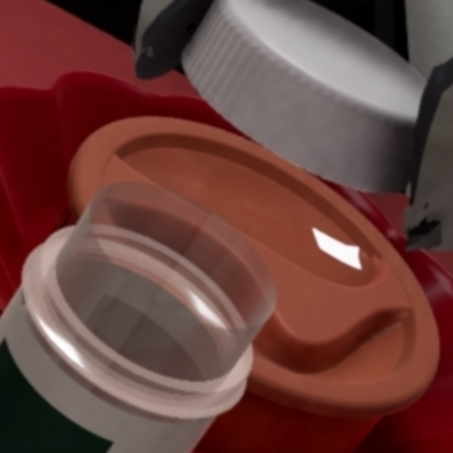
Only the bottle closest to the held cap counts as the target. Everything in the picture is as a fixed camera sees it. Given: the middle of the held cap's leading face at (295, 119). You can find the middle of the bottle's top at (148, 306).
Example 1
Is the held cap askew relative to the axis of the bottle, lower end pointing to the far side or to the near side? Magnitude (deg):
Near side, 9 degrees

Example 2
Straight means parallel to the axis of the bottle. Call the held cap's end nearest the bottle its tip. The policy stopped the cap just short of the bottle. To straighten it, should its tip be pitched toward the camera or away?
Its tip should be pitched away from the camera.

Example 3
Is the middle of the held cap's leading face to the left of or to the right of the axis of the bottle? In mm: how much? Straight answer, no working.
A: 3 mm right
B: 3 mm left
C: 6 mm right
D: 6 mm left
A

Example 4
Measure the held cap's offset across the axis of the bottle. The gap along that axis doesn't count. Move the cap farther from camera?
Yes

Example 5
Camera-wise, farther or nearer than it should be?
Nearer

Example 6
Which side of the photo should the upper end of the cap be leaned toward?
The right.

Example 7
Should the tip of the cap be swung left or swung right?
It should be swung left.

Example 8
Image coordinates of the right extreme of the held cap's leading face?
(407, 187)

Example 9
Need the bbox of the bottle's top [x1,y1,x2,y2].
[39, 222, 254, 393]

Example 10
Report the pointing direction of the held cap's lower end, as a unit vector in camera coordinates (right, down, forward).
[-0.48, 0.80, 0.35]

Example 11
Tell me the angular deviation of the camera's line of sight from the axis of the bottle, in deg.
59 degrees

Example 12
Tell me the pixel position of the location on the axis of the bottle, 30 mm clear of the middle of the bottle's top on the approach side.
(237, 174)

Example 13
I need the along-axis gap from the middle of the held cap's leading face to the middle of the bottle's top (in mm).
44 mm

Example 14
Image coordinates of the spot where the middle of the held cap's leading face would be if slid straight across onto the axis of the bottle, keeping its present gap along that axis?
(281, 108)

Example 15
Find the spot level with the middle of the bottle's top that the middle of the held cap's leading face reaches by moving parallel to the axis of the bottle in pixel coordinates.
(161, 317)
